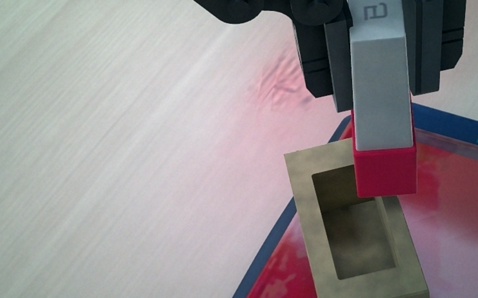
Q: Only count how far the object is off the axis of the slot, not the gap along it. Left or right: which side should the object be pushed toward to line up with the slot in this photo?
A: left
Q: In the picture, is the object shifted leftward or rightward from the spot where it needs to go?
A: It's shifted rightward.
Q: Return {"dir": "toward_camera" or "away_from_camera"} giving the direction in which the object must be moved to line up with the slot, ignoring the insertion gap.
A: {"dir": "toward_camera"}
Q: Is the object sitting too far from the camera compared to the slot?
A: Yes
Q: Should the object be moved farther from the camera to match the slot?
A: No
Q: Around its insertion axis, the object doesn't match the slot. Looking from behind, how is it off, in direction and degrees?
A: Clockwise by 11°
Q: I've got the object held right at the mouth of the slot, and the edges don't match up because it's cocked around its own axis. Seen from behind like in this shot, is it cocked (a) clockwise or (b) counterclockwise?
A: a
